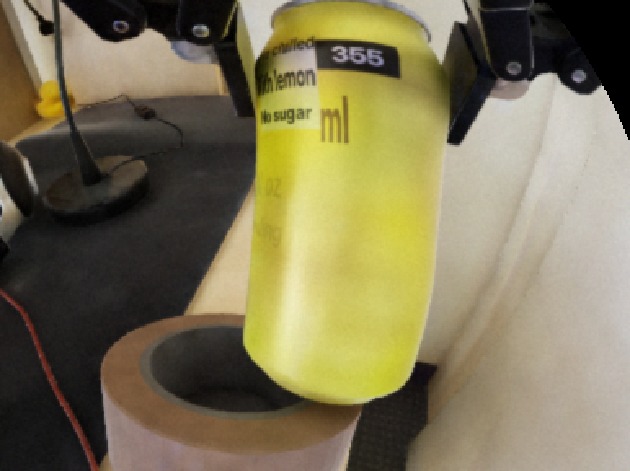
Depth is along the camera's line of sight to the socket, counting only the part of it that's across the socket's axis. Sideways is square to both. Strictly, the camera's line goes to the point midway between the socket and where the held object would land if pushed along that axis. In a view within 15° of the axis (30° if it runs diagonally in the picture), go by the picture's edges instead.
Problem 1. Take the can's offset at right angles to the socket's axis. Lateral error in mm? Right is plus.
35 mm
